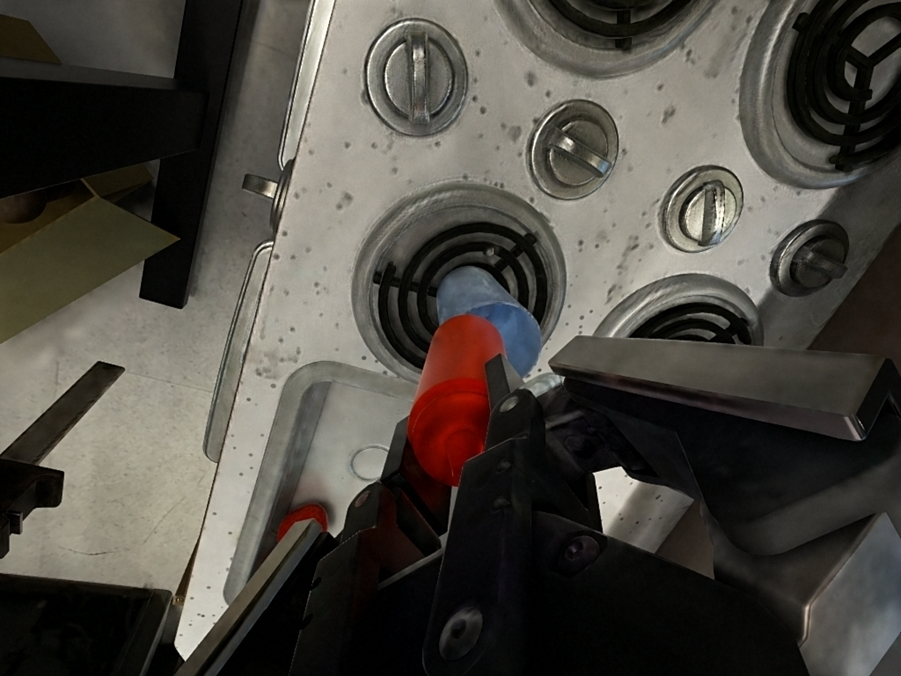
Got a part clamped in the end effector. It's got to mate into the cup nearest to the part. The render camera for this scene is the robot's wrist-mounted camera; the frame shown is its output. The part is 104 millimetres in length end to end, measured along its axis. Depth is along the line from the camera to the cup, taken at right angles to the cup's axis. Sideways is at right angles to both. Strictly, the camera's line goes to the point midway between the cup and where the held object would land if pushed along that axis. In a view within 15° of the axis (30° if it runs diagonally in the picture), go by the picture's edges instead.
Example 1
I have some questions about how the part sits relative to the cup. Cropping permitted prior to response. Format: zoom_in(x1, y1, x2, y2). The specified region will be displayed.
zoom_in(290, 260, 680, 650)
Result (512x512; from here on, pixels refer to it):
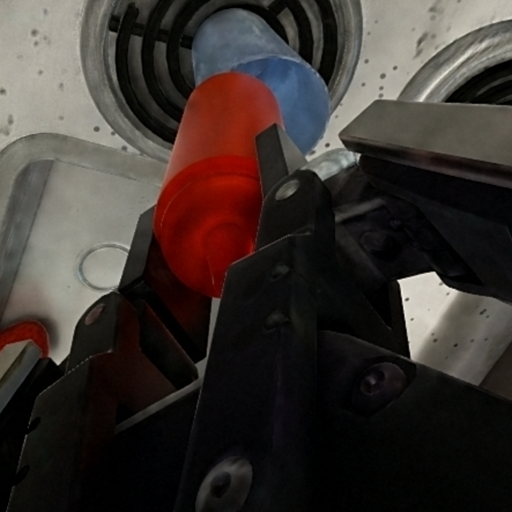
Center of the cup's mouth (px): [266, 117]
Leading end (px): [232, 117]
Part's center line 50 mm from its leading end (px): [230, 173]
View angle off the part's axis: 17°
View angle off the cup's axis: 31°
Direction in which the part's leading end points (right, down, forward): [0.04, -0.28, 0.96]
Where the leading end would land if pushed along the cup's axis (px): [229, 110]
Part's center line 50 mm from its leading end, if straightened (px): [265, 200]
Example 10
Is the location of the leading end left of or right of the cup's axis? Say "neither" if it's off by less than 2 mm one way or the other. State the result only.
Left
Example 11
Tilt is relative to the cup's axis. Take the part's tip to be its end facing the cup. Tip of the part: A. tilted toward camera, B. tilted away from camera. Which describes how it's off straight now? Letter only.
B
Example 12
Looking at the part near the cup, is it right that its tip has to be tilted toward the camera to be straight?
Yes
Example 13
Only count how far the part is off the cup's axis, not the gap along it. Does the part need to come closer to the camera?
No.
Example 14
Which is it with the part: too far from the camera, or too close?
Too close to the camera, 9 mm.
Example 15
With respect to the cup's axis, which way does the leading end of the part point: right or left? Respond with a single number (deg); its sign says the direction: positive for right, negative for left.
6
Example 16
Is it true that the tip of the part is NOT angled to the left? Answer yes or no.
yes
